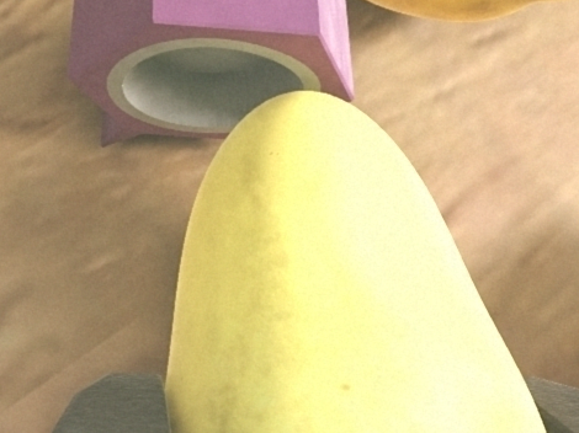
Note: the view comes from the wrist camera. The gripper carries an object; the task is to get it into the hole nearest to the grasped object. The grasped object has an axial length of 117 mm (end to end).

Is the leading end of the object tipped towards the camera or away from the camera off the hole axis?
Towards
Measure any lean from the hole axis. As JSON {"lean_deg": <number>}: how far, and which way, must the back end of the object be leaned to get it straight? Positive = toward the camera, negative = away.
{"lean_deg": 2.6}
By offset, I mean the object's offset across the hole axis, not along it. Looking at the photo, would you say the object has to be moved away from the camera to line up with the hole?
Yes
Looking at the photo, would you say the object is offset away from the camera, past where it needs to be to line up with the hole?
No
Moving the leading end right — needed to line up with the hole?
No
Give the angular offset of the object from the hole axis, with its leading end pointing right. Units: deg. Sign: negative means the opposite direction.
-1.0
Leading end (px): (300, 96)
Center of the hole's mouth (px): (211, 90)
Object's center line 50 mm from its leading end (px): (321, 369)
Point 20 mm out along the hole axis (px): (211, 185)
